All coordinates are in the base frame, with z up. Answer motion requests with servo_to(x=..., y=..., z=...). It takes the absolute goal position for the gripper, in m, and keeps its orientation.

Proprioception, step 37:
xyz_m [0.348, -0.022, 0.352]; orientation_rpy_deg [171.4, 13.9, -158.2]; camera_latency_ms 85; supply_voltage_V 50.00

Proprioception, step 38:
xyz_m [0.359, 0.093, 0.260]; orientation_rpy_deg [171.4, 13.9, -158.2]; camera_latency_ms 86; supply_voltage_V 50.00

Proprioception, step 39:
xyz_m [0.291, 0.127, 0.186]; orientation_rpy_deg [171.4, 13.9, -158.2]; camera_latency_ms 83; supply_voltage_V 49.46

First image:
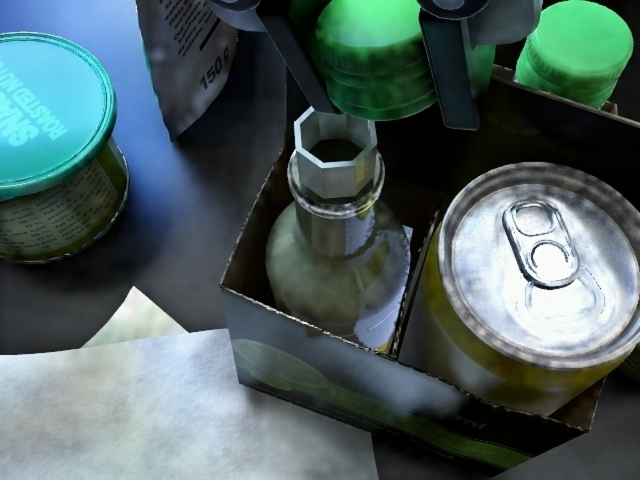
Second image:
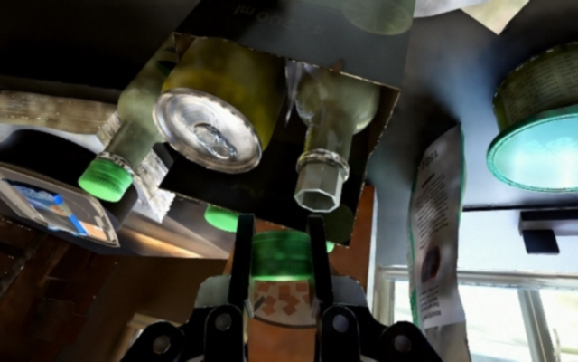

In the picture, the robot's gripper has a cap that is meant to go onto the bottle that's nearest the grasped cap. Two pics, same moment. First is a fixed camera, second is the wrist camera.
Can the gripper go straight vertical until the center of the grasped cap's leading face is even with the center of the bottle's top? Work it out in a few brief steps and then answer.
Now at [0.291, 0.127, 0.186]
Move by [0.000, 0.000, -0.019]
x: 0.291 + 0.000 = 0.291
y: 0.127 + 0.000 = 0.127
z: 0.186 - 0.019 = 0.167
=> servo_to(x=0.291, y=0.127, z=0.167)

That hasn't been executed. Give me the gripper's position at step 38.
[0.359, 0.093, 0.260]
